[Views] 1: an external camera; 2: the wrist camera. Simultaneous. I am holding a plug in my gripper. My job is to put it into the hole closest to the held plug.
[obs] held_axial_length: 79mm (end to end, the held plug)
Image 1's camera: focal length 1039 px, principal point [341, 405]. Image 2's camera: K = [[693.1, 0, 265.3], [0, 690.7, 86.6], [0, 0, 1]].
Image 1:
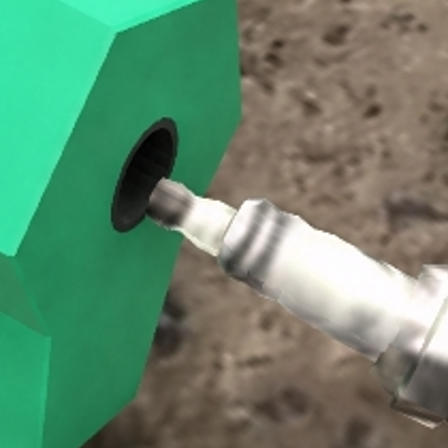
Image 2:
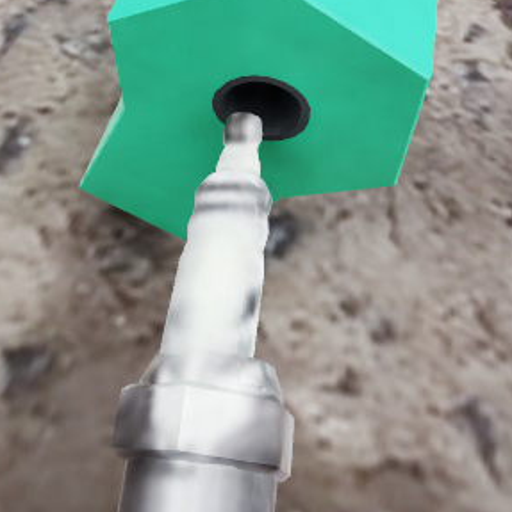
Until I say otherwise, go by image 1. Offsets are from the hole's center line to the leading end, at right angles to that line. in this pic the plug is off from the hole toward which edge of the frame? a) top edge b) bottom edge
b
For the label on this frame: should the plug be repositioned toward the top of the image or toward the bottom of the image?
Top
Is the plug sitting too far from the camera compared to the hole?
No
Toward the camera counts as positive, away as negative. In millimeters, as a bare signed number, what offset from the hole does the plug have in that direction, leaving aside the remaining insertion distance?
0.7
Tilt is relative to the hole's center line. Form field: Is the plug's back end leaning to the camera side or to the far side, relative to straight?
The back end leans 10° to the far side.
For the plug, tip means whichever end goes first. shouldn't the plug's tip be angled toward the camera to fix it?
no
